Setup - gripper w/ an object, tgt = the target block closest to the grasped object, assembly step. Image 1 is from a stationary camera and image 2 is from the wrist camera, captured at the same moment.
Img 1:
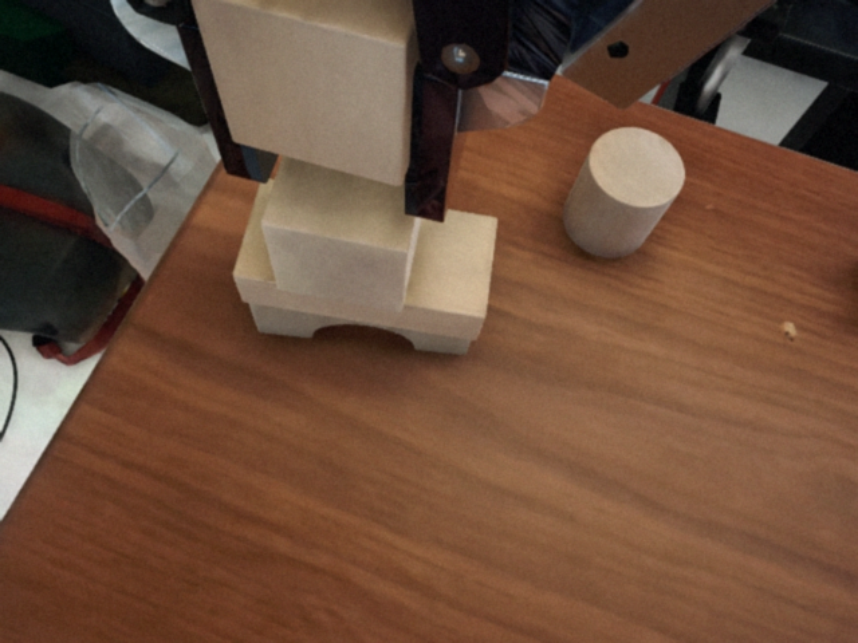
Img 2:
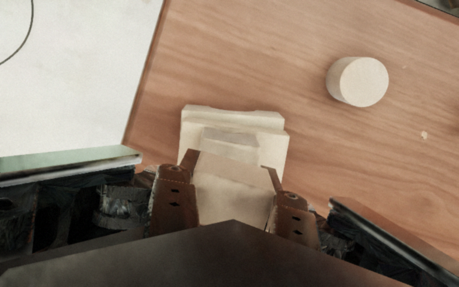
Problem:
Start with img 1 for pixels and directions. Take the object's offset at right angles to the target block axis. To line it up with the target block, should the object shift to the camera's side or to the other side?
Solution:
the other side

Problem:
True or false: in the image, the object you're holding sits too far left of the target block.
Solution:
True

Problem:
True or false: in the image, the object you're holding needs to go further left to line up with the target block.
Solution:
False

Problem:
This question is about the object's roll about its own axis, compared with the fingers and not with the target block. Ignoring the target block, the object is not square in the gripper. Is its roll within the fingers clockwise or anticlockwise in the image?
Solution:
Clockwise

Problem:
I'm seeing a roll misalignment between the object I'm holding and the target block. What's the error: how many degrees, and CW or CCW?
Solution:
6° CW

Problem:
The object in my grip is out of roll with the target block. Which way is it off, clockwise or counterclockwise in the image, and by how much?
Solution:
Clockwise, by 6°.
